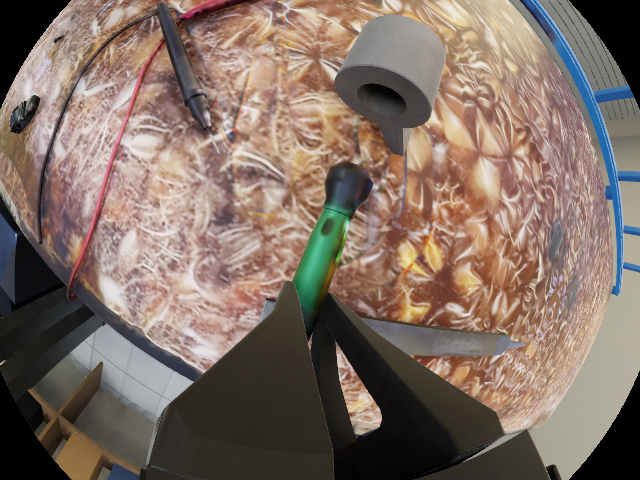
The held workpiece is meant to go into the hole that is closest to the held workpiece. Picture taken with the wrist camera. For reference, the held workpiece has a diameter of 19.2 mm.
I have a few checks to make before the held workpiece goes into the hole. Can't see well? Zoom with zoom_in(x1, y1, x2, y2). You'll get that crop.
zoom_in(230, 40, 550, 360)
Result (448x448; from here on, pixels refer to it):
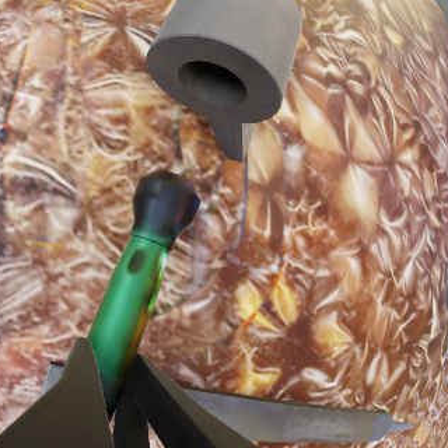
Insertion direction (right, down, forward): [0.38, -0.92, -0.05]
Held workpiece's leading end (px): (173, 180)
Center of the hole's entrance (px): (212, 84)

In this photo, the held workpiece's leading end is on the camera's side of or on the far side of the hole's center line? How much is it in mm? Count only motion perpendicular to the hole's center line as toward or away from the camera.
Far side, 5.0 mm

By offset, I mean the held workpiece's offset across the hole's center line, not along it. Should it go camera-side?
Yes.

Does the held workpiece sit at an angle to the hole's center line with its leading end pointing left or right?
Left
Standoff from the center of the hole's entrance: 32.8 mm
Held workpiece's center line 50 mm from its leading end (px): (113, 341)
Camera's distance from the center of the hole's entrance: 10.8 cm
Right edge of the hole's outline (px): (245, 99)
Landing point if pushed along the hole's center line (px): (209, 92)
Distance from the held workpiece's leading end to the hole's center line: 5.0 mm
